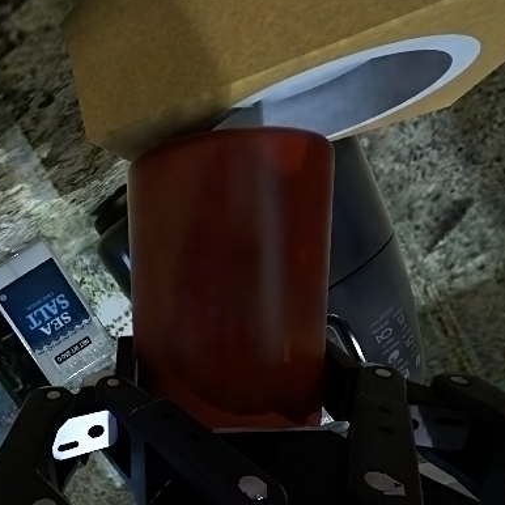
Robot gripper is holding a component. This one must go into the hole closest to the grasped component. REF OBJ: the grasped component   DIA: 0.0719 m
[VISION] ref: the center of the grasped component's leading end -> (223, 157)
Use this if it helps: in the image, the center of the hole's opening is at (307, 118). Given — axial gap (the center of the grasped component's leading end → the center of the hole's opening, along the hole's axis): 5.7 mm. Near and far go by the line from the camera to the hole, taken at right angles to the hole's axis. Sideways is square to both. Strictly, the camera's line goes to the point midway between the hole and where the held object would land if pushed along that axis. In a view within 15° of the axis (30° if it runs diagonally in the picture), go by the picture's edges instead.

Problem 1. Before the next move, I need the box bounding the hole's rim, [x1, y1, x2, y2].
[199, 49, 451, 159]

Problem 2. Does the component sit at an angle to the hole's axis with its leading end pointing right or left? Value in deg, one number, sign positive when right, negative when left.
9

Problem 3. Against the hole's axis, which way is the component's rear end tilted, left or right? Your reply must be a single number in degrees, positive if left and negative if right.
9

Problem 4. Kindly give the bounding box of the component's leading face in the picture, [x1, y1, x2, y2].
[131, 122, 329, 178]

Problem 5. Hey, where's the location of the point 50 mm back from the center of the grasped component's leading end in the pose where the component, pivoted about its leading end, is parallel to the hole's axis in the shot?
(245, 290)

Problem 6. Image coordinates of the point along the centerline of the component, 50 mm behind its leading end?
(223, 293)

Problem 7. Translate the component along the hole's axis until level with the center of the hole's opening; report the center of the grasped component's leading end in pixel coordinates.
(221, 141)
